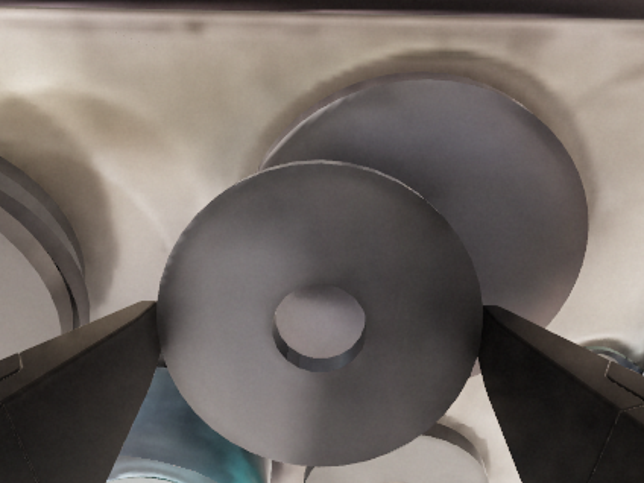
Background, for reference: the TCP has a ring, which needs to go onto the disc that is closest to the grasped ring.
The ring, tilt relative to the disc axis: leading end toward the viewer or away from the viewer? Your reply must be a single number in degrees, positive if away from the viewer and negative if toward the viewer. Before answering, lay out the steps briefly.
If it were straight, the ring would be seen about 35° from end-on
It's seen about 21° from end-on
Its back end leans 35 - 21 = 14° toward the viewer, so its leading end points away from the viewer
Answer: 14
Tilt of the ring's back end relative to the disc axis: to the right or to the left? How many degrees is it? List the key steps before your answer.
Leading end at (320, 317)
10 mm back along its center line: (319, 333)
If it were straight, that would be at (319, 342)
The difference has a component of 1.4 px to the right
At about 4.43 px/mm, that's 1.4 / 4.43 = 0.3 mm
Its back end leans asin(0.3 / 10) = 2° that way, so its leading end points to the left
Answer: 2° right
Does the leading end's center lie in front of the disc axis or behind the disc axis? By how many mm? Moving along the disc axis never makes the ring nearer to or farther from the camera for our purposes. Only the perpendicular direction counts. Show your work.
Leading end at (320, 317), disc at (409, 261)
Gap along the axis ≈ 29.6 mm
Pushed straight on, it lands at (323, 258)
Its miss has a component of 11.8 px toward the viewer
Scale that way ≈ 3.04 px/mm
Offset = 11.8 / 3.04 = 3.9 mm
Answer: 3.9 mm in front
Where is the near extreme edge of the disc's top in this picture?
(401, 79)
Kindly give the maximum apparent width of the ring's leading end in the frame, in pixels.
308
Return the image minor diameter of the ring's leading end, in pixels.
287
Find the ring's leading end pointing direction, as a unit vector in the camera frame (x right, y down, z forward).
[0.00, -0.31, 0.95]
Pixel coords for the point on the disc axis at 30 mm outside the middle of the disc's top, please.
(424, 322)
